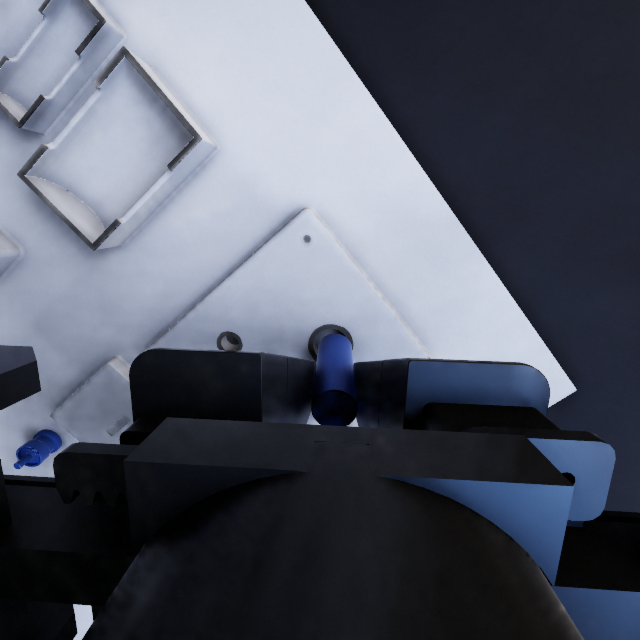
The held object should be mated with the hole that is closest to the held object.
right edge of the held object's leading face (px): (352, 348)
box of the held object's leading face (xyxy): [318, 333, 351, 363]
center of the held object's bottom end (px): (335, 348)
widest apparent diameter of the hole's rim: 35 px
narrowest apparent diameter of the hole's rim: 33 px
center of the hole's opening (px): (330, 345)
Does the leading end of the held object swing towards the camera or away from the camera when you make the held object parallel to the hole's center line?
away
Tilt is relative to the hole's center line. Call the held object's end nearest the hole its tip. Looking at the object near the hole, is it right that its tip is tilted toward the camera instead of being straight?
Yes
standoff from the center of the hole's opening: 2.6 mm
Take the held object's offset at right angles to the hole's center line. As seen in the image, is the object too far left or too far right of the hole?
Too far right
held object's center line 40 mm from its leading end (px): (334, 395)
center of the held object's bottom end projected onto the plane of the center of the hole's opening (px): (334, 346)
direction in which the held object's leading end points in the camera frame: [0.04, -0.35, 0.93]
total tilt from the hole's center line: 3°
